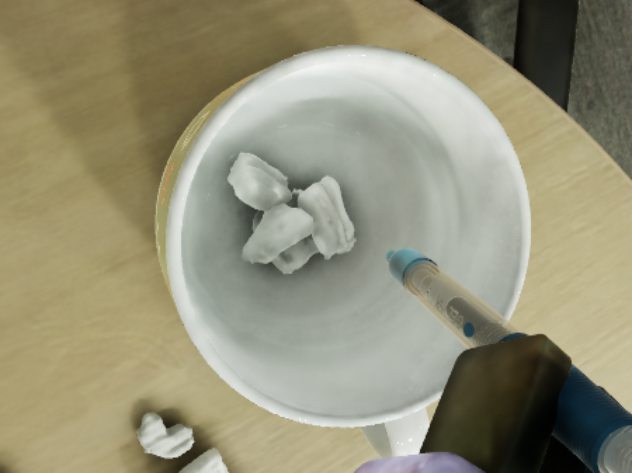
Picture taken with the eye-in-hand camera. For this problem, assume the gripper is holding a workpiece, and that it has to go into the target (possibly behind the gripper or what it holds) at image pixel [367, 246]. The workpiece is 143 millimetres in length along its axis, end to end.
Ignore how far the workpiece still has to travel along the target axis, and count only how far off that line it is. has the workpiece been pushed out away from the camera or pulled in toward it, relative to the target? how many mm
pushed out away from the camera, 3.1 mm
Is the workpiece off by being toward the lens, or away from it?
Away from the lens, 3.1 mm.
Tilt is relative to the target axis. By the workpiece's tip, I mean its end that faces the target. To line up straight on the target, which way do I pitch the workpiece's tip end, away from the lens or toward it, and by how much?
Toward the lens, 3.8°
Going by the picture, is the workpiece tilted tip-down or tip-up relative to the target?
tip-up
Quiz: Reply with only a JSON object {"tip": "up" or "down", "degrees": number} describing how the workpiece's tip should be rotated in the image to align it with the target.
{"tip": "down", "degrees": 6.7}
